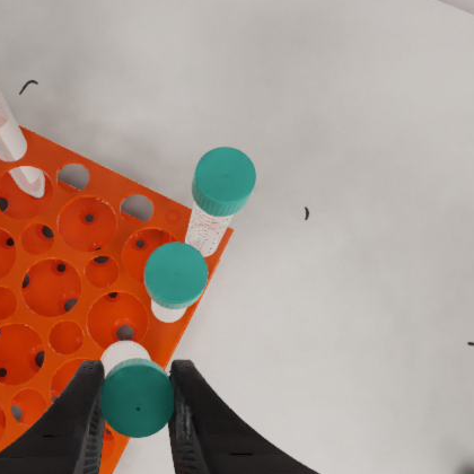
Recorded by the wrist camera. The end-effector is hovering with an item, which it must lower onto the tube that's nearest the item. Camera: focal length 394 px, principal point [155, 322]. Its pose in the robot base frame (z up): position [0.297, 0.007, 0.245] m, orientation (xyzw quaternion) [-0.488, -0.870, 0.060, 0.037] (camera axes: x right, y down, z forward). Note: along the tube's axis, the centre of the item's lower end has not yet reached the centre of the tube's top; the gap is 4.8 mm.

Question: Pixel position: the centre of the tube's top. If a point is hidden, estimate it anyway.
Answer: [125, 366]
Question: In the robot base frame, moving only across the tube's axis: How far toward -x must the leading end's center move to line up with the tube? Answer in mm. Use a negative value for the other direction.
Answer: 4.9
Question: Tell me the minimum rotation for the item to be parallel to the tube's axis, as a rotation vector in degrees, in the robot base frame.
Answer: [9, -8, 0]
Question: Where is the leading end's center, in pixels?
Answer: [137, 392]
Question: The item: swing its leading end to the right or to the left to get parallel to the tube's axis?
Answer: right
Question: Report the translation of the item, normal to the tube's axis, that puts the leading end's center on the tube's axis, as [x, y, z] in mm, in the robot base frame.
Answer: [-4.9, -7.6, 0.0]
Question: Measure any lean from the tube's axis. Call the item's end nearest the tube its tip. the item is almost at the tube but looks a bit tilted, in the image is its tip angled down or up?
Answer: its tip is angled up.
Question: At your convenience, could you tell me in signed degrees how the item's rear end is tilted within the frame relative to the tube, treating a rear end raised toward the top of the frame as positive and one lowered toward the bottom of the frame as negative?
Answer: -11°
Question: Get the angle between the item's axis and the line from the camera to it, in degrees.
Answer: 14°
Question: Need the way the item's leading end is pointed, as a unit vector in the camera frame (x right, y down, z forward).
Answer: [-0.07, -0.06, 1.00]
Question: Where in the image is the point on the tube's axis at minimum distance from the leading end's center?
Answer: [124, 365]
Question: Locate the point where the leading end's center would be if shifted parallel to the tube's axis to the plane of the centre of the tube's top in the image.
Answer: [137, 392]
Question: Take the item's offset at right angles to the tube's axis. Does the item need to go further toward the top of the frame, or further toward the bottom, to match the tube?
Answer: Further toward the top
